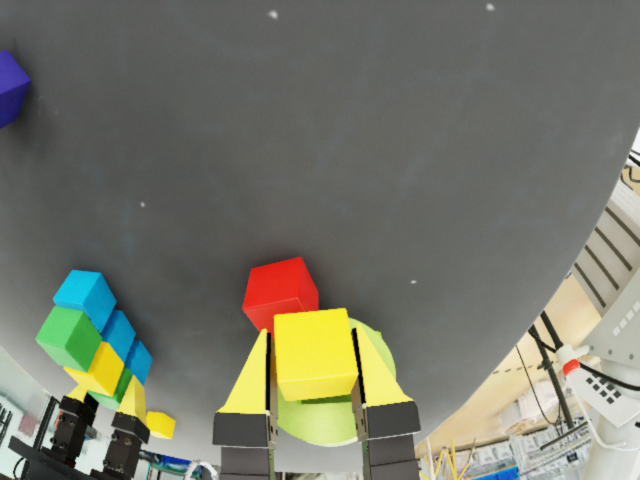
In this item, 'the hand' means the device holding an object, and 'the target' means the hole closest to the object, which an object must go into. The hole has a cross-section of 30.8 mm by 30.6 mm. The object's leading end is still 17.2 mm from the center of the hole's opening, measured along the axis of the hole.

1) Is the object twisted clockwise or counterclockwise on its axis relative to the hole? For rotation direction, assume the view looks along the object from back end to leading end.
counterclockwise

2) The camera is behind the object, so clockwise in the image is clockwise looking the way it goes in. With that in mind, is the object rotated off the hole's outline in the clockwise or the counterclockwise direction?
It's rotated off in the counterclockwise direction.

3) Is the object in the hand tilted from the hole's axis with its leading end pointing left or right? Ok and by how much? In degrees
6.6° left

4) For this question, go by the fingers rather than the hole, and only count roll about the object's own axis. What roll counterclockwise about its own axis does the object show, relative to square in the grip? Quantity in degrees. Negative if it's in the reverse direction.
5.6

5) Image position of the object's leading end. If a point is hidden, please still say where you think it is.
(314, 368)

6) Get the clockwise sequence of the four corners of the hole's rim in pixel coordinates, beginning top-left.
(296, 349), (353, 346), (357, 401), (296, 404)

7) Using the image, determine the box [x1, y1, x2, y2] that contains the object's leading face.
[280, 337, 351, 401]

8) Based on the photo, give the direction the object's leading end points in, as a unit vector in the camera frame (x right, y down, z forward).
[-0.01, 0.68, 0.74]

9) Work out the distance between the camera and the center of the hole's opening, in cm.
16.6 cm

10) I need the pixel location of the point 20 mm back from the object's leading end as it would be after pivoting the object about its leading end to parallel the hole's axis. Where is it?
(308, 354)

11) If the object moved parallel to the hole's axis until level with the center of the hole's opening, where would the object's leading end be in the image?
(318, 377)

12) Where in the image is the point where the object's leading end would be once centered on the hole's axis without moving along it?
(322, 365)
